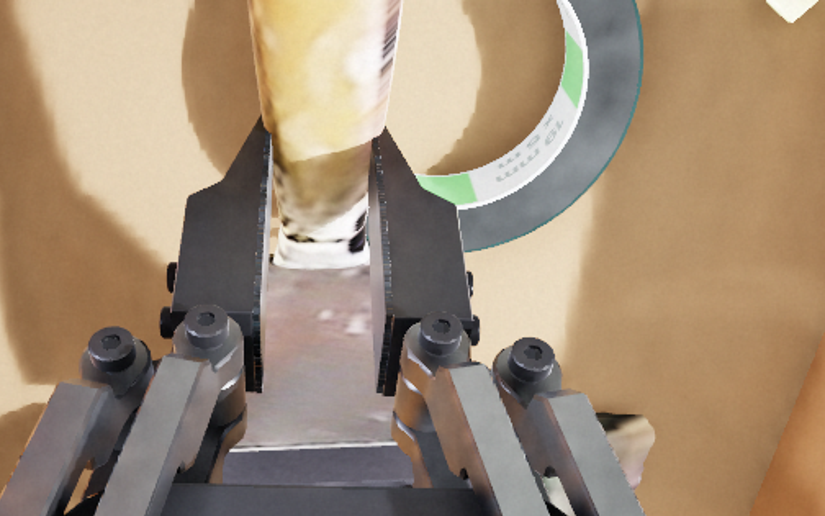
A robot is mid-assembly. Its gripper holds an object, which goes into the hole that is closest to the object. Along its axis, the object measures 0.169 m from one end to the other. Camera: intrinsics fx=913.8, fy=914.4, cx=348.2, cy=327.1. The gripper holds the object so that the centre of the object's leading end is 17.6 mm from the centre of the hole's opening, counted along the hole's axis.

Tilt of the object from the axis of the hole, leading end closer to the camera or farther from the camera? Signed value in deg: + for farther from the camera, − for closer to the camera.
1
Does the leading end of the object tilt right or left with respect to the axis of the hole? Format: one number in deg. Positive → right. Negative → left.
1
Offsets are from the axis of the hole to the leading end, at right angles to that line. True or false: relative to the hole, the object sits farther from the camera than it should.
True
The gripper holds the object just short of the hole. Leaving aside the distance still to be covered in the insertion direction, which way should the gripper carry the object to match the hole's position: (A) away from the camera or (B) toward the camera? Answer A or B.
B
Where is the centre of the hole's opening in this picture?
(328, 488)
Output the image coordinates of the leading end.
(318, 447)
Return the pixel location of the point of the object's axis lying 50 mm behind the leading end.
(317, 334)
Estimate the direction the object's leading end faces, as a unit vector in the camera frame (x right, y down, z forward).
[-0.02, 0.66, 0.75]
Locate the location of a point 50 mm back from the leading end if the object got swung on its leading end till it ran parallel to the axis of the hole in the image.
(320, 330)
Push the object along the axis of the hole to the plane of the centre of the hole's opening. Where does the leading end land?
(317, 481)
